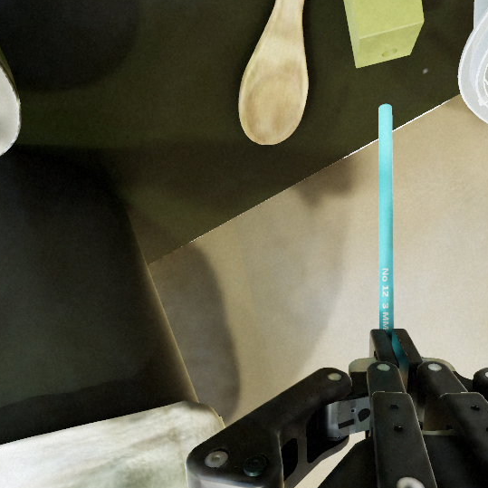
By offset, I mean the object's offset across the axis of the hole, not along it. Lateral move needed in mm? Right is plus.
6.7 mm
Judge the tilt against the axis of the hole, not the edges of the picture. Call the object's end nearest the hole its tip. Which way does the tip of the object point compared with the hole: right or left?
Right
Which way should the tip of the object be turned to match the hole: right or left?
Left
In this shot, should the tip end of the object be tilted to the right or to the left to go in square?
It should be tilted to the left.
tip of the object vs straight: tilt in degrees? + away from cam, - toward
+22°
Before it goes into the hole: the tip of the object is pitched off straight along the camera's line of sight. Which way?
Away from the lens
